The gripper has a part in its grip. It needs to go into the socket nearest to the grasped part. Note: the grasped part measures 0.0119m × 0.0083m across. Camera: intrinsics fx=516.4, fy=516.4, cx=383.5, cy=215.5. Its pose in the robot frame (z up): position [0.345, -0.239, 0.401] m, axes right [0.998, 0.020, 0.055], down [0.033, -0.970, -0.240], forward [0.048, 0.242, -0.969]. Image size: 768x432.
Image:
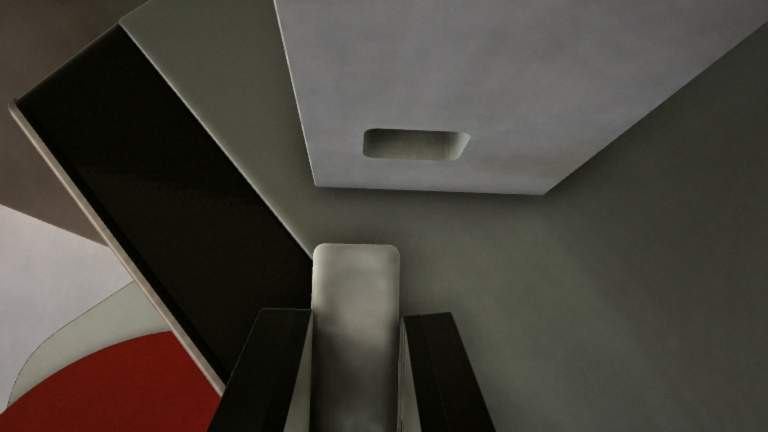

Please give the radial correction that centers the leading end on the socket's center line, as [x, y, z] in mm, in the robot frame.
[8.2, 0.0, 0.0]
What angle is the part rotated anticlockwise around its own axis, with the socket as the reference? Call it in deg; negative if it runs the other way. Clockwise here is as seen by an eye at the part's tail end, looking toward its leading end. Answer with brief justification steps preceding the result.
Across its leading end, its midline runs from (315, 245) to (398, 246)
Matched to the socket, that would run from (315, 245) to (398, 247)
So it's rolled about 1° anticlockwise
Final answer: 1
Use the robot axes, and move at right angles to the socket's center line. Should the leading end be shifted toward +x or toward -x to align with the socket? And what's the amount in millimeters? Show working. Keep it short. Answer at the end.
Move to the right ≈ 8.2 mm, along [1.00, 0.00, 0.05]
Move away from the viewer ≈ 0.4 mm, along [0.05, 0.00, -1.00]
x: 8.2 × 1.0 + 0.4 × 0.05 = 8.2 mm
Final answer: 8.2 mm +x
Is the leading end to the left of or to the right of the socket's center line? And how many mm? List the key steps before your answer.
Leading end at (357, 246), socket at (414, 145)
Gap along the axis ≈ 15.7 mm
Pushed straight in, it lands at (360, 143)
Its miss has a component of 53.8 px to the left
Scale that way ≈ 6.59 px/mm
Offset = 53.8 / 6.59 = 8.2 mm
Final answer: 8.2 mm left
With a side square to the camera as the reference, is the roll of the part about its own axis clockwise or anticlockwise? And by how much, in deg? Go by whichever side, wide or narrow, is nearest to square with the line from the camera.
0°
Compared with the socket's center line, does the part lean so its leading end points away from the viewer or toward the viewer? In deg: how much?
5° toward
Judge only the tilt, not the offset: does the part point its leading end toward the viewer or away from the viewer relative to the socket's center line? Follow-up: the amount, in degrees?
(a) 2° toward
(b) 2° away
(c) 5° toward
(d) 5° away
c
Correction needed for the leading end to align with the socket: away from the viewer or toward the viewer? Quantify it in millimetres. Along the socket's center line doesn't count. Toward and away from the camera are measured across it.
0.4 mm away
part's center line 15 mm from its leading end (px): (354, 353)
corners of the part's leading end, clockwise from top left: (312, 242), (400, 244), (396, 249), (317, 247)
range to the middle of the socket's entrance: 7.9 cm
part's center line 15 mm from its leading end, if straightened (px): (353, 353)
